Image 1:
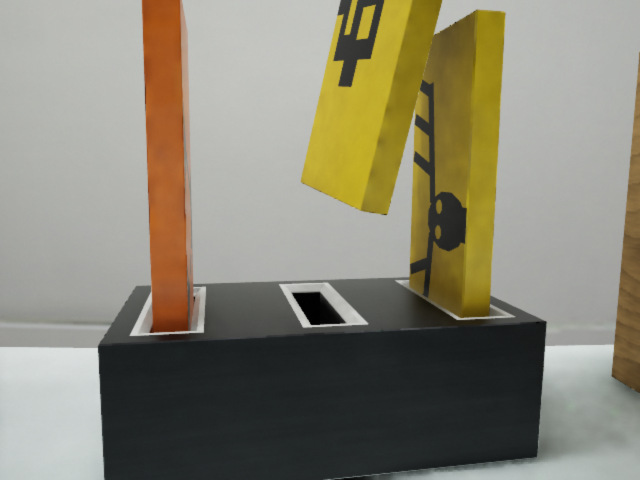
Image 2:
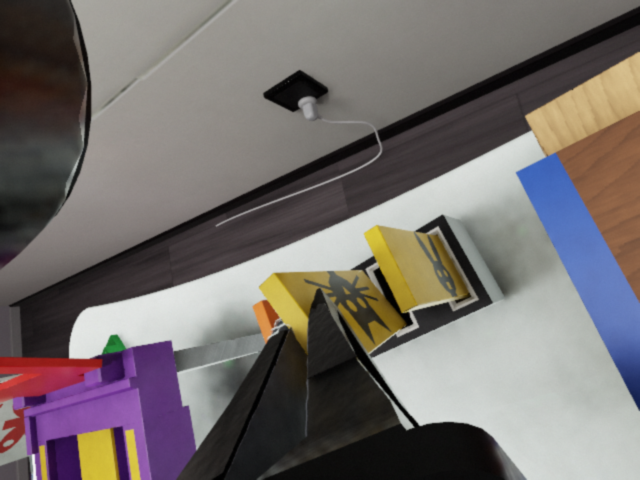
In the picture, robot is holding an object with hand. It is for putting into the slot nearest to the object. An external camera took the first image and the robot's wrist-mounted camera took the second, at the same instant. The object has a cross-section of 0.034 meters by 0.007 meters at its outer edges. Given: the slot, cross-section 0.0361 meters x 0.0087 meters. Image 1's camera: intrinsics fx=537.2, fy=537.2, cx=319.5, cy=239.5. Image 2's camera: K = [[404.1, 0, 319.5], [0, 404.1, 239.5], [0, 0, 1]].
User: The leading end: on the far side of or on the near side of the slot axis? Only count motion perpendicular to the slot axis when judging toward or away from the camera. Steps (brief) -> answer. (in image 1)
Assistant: Image 1: leading end at (339,197), slot at (317,301)
Image 2: leading end at (378,300), slot at (391,296)
Let g be the gap along the axis, d the offset away from image 1's camera, and s the offset to the right in image 1
s ≈ 4.9 mm
In image 1 it looks 24.5 mm out along the axis: 0.97 g + 0.25 d = 24.5
In image 2 it looks 0.9 mm across the axis (down is positive): -1.0 d - 0.09 s = 0.9
Solving: g = 25.6 mm, d = -1.3 mm
=> Near side

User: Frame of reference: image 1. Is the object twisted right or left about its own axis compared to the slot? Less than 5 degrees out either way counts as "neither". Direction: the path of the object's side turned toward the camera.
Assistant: Right

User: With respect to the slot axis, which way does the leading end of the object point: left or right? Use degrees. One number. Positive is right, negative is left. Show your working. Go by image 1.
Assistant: Leading end at (339,197)
30 mm back along its center line: (369,68)
If it were straight, that would be at (341,66)
The difference has a component of 28.4 px right
At about 4.4 px/mm, that's 28.4 / 4.4 = 6.5 mm
Its back end leans asin(6.5 / 30) = 13° that way, so its leading end points left
=> -13

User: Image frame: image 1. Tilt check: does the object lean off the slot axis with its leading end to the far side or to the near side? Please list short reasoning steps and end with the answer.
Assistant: If it were straight, the object would be seen about 87° from end-on
It's seen about 84° from end-on
Its back end leans 87 - 84 = 3° to the near side, so its leading end points to the far side
=> Far side

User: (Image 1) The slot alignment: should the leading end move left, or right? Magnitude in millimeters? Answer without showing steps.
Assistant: 4.9 mm left

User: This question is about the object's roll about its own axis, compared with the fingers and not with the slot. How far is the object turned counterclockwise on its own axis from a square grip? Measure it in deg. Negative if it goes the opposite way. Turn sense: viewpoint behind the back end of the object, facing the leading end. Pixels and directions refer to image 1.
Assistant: 13

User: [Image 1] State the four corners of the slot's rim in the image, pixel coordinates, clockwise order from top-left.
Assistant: (285,285), (322,284), (358,322), (310,324)

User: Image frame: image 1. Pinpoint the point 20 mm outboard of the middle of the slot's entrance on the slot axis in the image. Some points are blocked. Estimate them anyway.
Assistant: (318,220)

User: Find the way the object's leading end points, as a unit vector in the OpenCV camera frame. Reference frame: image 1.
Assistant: [-0.22, 0.96, 0.19]

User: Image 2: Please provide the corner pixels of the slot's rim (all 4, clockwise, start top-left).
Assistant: (369,270), (383,261), (415,325), (398,332)

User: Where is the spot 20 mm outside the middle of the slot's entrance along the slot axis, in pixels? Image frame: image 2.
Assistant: (374,299)

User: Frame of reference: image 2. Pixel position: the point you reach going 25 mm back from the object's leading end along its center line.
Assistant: (365,305)

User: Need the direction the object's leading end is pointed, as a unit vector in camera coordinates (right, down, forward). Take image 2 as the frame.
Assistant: [0.37, 0.06, 0.93]

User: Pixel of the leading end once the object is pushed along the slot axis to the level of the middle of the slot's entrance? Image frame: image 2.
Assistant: (400,297)

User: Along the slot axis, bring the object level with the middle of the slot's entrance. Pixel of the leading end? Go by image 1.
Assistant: (337,303)

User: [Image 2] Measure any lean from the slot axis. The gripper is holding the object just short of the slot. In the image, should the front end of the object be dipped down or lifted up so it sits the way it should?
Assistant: down

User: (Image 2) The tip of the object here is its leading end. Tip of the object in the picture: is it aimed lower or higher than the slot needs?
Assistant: higher
